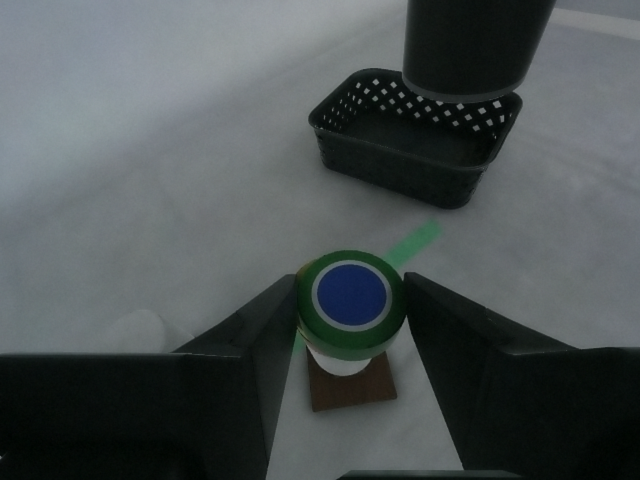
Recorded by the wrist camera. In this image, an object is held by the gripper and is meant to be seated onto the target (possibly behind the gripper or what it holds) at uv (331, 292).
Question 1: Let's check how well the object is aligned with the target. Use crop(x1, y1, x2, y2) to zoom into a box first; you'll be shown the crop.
crop(220, 210, 470, 460)
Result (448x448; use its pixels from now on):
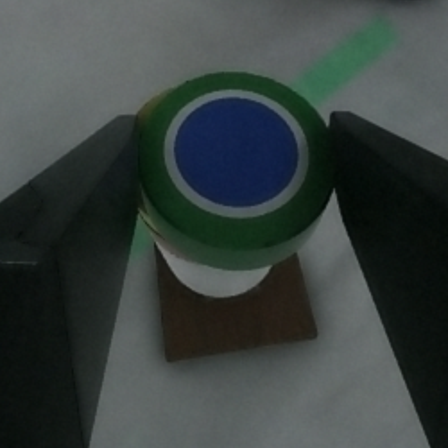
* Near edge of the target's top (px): x=214, y=231
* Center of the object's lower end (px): x=232, y=177
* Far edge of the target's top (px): x=188, y=79
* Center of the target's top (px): x=200, y=148
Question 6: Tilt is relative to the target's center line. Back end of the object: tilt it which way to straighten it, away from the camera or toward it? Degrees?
Toward the camera, 3°
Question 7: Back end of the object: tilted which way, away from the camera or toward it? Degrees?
Away from the camera, 3°
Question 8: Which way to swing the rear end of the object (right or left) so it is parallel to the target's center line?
Left
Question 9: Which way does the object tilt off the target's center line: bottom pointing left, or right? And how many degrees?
Left, 7°
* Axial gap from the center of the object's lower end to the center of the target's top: 6.2 mm
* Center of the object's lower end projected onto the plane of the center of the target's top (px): x=233, y=188
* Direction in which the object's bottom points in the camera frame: [0.03, 0.64, 0.77]
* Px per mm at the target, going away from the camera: 3.7
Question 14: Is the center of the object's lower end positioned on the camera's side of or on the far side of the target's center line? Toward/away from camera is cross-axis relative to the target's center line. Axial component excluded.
Camera's side
